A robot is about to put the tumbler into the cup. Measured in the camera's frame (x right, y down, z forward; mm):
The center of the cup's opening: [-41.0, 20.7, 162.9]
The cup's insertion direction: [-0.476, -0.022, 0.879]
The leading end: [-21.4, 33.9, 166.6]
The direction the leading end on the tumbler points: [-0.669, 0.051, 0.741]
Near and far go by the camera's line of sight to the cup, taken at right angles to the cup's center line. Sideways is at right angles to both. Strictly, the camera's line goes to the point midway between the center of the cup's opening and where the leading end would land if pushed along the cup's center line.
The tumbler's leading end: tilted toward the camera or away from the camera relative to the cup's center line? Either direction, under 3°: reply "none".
toward

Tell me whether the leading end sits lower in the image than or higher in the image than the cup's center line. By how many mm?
lower, 1.3 mm

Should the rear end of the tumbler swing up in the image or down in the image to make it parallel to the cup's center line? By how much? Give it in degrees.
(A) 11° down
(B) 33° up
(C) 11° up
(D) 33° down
A

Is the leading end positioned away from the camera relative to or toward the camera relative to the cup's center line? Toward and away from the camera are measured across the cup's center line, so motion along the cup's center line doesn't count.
away
